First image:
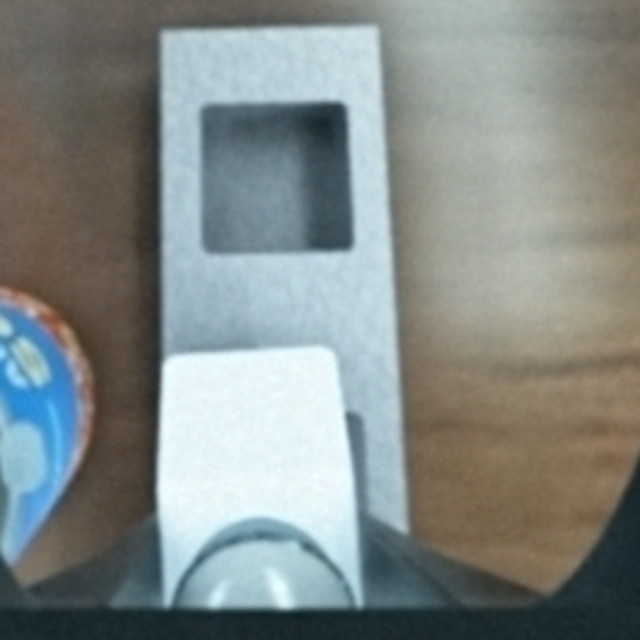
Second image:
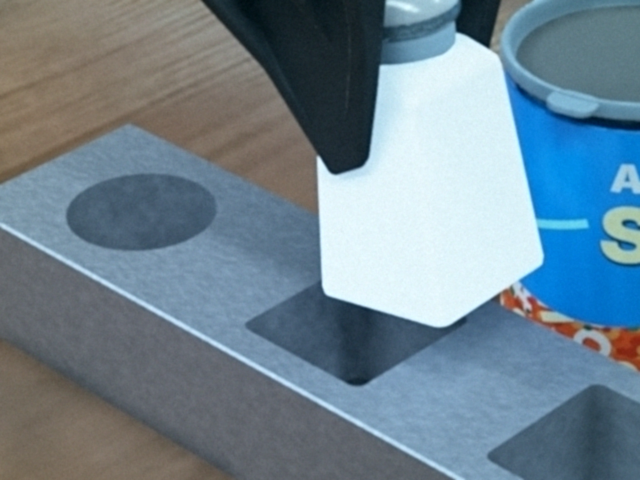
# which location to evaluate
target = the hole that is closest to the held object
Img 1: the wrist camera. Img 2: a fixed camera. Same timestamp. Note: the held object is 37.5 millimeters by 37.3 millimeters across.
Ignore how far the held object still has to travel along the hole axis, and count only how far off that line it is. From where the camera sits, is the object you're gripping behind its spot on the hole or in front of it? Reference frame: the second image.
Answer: In front

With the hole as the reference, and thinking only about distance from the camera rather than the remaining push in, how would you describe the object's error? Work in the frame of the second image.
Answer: Closer to the camera than the target

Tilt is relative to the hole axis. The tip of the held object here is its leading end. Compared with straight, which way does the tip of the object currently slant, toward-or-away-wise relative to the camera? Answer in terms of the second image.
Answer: Toward the camera

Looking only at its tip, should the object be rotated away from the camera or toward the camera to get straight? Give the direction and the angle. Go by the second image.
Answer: Away from the camera, 6°

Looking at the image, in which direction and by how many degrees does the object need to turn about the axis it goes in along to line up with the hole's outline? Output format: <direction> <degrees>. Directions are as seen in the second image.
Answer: clockwise 3

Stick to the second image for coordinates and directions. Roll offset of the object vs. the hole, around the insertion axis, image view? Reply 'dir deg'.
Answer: ccw 3

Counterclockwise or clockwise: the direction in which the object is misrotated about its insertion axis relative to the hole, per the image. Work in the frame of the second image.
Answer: counterclockwise

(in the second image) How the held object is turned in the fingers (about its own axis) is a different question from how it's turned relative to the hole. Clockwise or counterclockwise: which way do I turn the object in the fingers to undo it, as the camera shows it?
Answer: clockwise

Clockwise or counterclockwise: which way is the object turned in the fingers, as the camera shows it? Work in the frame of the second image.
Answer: counterclockwise

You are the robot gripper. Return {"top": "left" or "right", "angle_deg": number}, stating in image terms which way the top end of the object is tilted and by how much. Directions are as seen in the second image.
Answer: {"top": "left", "angle_deg": 7}

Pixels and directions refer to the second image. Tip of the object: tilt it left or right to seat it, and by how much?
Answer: Left by 7°

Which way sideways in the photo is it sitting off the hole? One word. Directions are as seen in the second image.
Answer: right

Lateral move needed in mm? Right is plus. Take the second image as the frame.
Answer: -18.3 mm

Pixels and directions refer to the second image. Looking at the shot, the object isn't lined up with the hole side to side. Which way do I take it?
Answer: Left
